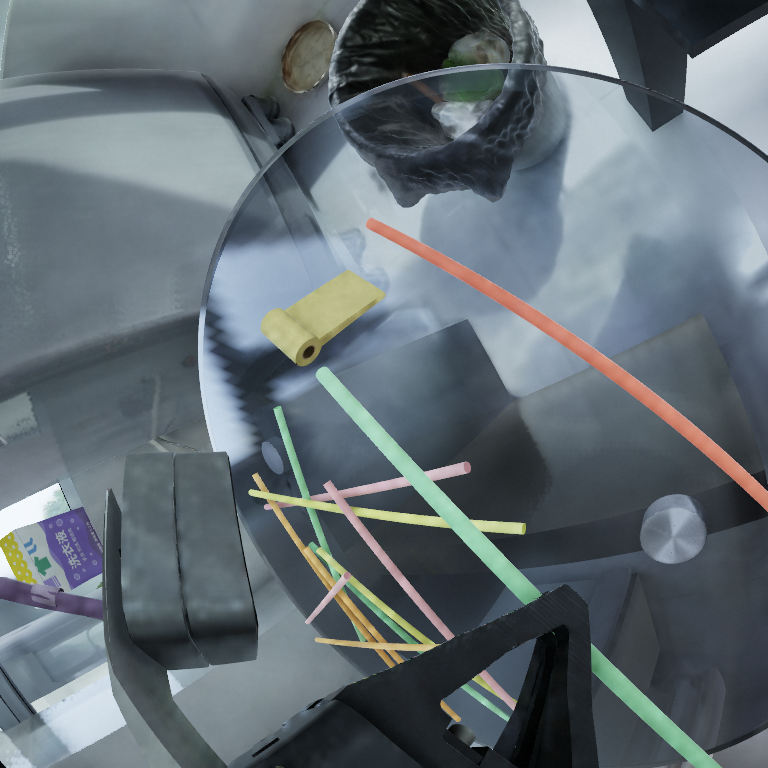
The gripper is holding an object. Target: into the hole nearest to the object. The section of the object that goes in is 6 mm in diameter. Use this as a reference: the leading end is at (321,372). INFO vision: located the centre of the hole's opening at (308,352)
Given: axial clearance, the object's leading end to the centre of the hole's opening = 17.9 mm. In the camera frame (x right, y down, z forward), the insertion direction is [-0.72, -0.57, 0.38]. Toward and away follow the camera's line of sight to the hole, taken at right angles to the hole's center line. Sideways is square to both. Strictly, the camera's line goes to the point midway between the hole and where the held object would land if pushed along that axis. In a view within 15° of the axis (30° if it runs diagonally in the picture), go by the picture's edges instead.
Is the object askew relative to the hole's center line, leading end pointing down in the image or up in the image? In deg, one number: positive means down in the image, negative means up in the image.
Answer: -6
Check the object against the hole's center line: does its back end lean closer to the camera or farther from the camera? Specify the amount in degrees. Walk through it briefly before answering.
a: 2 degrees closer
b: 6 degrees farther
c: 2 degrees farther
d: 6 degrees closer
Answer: If it were straight, the object would be seen about 59° from end-on
It's seen about 53° from end-on
Its back end leans 59 - 53 = 6° closer to the camera, so its leading end points farther from the camera
Answer: d
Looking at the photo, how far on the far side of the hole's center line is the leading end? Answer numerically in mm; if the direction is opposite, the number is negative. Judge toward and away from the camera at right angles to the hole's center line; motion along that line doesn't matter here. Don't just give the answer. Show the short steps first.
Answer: Leading end at (321,372), hole at (308,352)
Gap along the axis ≈ 17.9 mm
Pushed straight in, it lands at (294,349)
Its miss has a component of 12.7 px closer to the camera
Scale that way ≈ 1.3 px/mm
Offset = 12.7 / 1.3 = 9.8 mm
Answer: -9.8
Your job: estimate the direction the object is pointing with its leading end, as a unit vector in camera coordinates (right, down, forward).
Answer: [-0.62, -0.61, 0.49]
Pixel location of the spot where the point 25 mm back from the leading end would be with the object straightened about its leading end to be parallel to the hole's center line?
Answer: (365,410)
